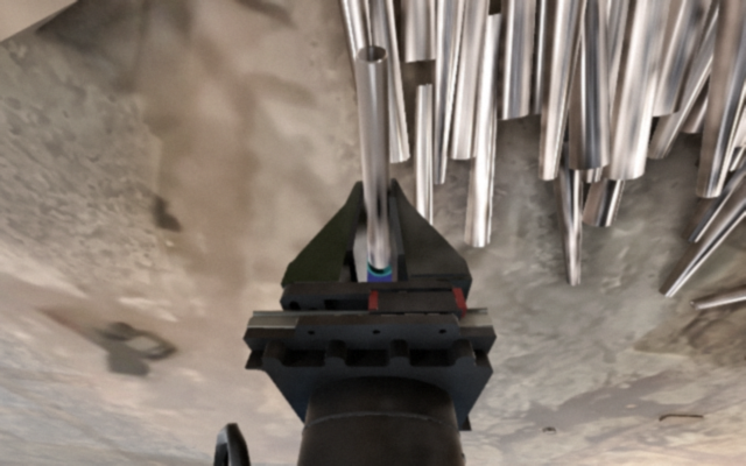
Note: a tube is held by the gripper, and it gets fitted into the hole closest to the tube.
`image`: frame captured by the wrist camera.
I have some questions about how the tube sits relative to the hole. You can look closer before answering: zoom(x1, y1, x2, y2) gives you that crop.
zoom(320, 190, 440, 310)
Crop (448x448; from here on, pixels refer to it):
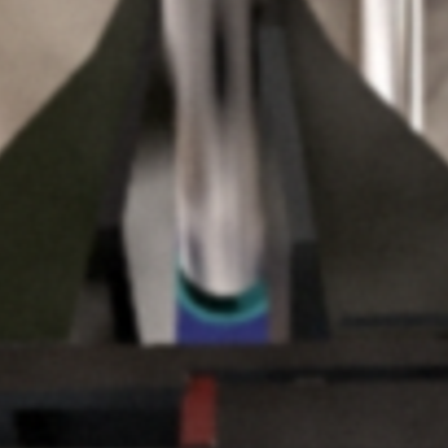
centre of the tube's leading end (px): [225, 252]
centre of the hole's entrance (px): [228, 271]
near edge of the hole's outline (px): [236, 314]
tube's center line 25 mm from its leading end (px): [223, 204]
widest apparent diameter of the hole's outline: 98 px
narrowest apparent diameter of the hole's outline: 85 px
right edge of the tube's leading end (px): [270, 245]
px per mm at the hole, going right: 4.4
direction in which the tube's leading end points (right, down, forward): [0.04, 0.49, 0.87]
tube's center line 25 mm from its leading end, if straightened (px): [213, 193]
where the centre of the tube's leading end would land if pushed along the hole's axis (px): [226, 261]

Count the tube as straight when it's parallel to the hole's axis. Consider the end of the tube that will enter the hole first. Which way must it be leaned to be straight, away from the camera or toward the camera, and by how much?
Toward the camera, 7°

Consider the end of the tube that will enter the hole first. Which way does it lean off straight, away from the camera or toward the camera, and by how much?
Away from the camera, 7°

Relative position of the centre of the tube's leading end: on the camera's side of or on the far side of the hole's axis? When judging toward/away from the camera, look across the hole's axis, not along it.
far side

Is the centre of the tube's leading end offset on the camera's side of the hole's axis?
no

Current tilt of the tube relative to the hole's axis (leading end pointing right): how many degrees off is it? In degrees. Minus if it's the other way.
-3

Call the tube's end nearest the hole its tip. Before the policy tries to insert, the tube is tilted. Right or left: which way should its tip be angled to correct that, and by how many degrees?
Right, 3 degrees
